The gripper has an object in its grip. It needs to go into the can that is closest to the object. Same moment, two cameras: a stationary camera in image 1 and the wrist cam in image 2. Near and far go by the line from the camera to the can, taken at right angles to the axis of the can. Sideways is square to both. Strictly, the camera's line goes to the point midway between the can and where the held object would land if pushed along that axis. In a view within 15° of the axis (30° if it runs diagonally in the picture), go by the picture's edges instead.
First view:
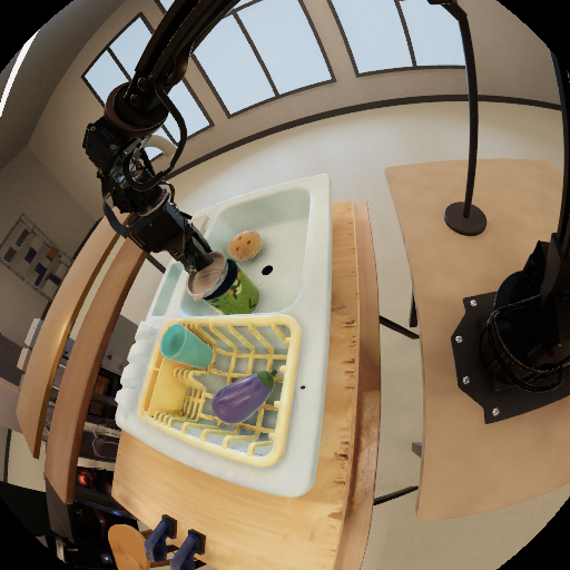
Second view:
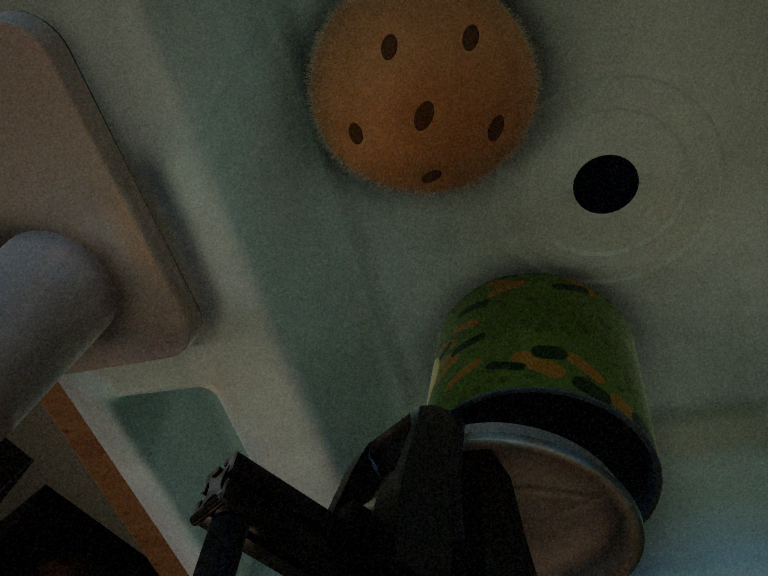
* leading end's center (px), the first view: (209, 276)
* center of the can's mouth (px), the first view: (216, 278)
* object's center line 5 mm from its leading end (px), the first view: (206, 274)
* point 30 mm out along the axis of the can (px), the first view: (202, 263)
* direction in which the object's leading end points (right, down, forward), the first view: [0.43, 0.51, 0.74]
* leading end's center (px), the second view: (508, 505)
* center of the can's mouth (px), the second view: (535, 481)
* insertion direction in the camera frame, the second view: [0.17, -0.52, 0.84]
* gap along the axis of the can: 6 mm
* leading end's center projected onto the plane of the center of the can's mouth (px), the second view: (509, 487)
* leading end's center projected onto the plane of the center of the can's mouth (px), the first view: (212, 279)
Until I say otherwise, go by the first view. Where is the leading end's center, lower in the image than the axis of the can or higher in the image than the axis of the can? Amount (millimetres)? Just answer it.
lower, 5 mm
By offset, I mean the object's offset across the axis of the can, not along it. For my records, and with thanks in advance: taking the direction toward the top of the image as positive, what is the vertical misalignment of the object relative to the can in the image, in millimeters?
-5 mm
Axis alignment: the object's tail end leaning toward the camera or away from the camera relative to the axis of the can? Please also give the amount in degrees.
away, 1 degree
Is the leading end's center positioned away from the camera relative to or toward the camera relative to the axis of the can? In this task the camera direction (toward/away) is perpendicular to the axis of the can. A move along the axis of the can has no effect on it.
away
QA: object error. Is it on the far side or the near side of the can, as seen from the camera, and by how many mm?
Far side, 5 mm
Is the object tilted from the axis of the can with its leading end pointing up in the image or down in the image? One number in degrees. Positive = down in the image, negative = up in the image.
-3
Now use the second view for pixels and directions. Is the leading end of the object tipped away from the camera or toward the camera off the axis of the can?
toward
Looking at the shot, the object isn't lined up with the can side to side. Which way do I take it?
Right
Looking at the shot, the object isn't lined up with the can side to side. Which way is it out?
Left
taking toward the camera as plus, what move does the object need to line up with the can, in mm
+3 mm
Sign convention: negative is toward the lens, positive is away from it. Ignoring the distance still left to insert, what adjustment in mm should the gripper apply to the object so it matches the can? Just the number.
-3
